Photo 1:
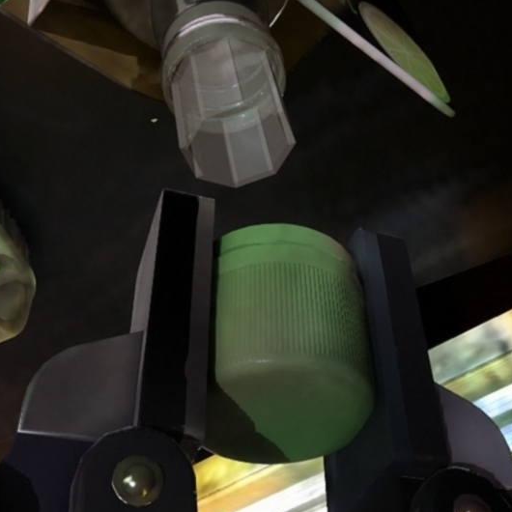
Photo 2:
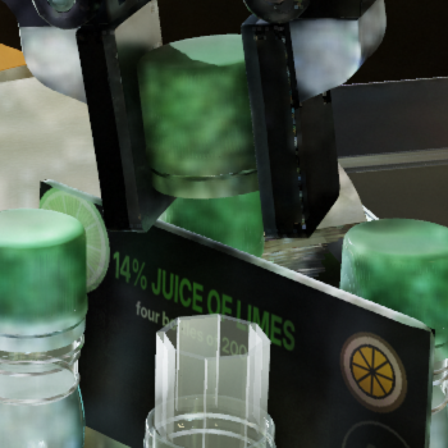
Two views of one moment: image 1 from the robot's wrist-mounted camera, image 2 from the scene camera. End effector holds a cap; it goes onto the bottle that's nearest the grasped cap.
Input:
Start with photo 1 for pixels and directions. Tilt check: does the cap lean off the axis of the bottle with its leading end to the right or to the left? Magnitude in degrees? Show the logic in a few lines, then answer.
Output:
Leading end at [272, 281]
20 mm back along its center line: [278, 400]
If it were straight, that would be at [299, 400]
The difference has a component of 20.9 px to the left
At about 7.74 px/mm, that's 20.9 / 7.74 = 2.7 mm
Its back end leans asin(2.7 / 20) = 8° that way, so its leading end points to the right
Answer: Right, 8°
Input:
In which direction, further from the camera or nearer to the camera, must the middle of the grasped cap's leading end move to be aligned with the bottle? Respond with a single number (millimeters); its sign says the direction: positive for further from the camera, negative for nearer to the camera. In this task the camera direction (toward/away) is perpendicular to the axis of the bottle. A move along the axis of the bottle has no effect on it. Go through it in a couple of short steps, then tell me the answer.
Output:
Photo 1: leading end at [272, 281], bottle at [238, 145]
Photo 2: leading end at [221, 175], bottle at [213, 336]
Let g be the gap along the axis, d the offset away from photo 1's camera, and s the offset to the right in photo 1
s ≈ 0.5 mm
In photo 1 it looks 20.8 mm out along the axis: 0.66 g + 0.75 d = 20.8
In photo 2 it looks 28.4 mm out along the axis: 0.91 g - 0.42 d + 0.06 s = 28.4
Solving: g = 31.3 mm, d = 0.2 mm
Answer: -0.2
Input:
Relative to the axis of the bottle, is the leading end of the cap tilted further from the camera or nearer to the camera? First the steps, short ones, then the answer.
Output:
Leading end at [272, 281]
20 mm back along its center line: [278, 400]
If it were straight, that would be at [299, 400]
The difference has a component of 3.5 px nearer to the camera
At about 3.93 px/mm, that's 3.5 / 3.93 = 0.9 mm
Its back end leans asin(0.9 / 20) = 3° that way, so its leading end points further from the camera
Answer: Further
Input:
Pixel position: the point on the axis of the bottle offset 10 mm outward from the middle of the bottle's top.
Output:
[247, 183]
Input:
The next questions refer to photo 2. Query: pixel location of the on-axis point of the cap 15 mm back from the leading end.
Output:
[212, 94]
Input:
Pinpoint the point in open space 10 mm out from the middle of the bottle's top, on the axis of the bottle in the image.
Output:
[214, 286]
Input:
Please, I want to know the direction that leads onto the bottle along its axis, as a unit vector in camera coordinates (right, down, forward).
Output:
[0.00, 0.94, 0.33]
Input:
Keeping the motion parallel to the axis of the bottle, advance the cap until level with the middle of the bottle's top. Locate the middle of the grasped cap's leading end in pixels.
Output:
[216, 337]
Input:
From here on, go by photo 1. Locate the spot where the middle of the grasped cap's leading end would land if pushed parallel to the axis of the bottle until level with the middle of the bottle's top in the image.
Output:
[241, 145]
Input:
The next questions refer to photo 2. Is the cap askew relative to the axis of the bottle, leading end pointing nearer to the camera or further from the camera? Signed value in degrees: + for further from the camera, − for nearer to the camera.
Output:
-1
